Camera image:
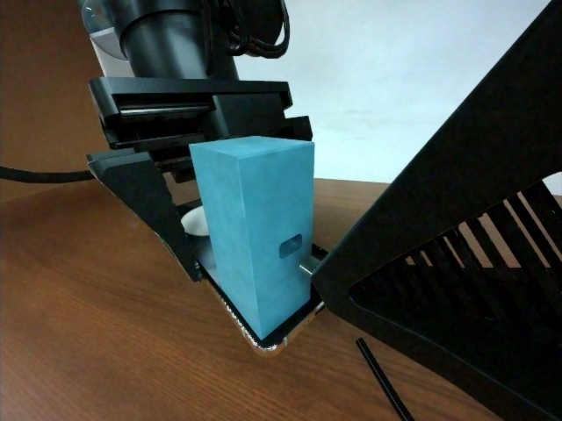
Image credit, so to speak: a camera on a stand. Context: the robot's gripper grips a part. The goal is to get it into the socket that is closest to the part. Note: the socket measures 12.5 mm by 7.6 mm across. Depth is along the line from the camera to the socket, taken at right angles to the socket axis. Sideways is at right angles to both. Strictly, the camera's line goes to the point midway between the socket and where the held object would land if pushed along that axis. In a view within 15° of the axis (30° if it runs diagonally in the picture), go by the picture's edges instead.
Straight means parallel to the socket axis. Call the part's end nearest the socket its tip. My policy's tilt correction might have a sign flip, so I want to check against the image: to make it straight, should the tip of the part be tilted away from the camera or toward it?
The tip should be tilted away from the camera.
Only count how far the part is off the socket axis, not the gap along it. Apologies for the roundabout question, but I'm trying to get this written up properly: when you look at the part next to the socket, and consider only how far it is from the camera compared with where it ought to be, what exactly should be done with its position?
Move it closer to the camera
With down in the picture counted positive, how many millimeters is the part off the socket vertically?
2 mm
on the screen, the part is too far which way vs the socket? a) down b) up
a
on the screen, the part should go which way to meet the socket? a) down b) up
b
